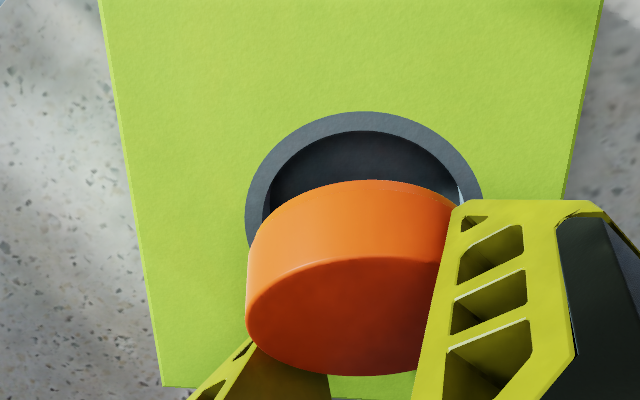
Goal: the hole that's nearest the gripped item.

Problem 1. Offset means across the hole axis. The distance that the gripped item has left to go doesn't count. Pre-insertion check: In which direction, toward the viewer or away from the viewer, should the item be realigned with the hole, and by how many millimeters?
Away from the viewer, 1.4 mm
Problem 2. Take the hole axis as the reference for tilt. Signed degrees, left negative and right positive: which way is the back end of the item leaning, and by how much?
+5.4°
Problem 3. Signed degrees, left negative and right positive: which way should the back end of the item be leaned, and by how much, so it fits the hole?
-5.4°
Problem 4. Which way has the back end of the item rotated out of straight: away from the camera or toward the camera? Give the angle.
Away from the camera, 24.4°
